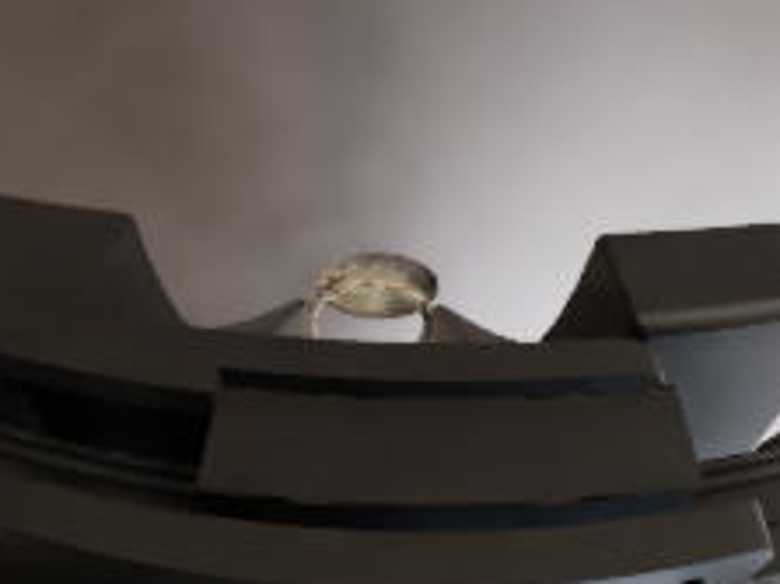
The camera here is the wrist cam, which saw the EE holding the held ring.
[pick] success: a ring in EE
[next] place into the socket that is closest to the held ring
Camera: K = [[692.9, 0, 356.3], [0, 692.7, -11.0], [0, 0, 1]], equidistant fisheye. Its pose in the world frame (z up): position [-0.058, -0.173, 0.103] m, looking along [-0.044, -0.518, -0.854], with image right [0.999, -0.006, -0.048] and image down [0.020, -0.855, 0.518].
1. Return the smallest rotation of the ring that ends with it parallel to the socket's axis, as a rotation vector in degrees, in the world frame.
[19, 0, 0]

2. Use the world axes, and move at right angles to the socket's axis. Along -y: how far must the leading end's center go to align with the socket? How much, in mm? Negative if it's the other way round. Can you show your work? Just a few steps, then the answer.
Move right ≈ 1.7 mm, along [1.00, -0.01, 0.00]
Move to the far side ≈ 3.2 mm, along [-0.01, -1.00, 0.00]
y: 1.7 × -0.01 + 3.2 × -1.0 = -3.2 mm
Final answer: +3.2

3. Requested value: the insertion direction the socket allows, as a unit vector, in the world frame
[0.00, 0.00, -1.00]

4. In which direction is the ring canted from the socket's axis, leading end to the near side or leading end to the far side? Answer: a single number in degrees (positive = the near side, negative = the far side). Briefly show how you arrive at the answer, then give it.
If it were straight, the ring would be seen about 59° from end-on
It's seen about 39° from end-on
Its tail end leans 59 - 39 = 20° to the near side, so its leading end points to the far side
Final answer: -20

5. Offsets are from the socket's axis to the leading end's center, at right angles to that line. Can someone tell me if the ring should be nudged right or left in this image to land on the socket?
It should be nudged right.
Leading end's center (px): [369, 322]
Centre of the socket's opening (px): [377, 288]
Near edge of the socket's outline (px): [379, 252]
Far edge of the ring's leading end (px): [367, 367]
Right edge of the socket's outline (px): [439, 289]
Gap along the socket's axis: 12.1 mm
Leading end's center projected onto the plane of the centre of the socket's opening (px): [371, 281]
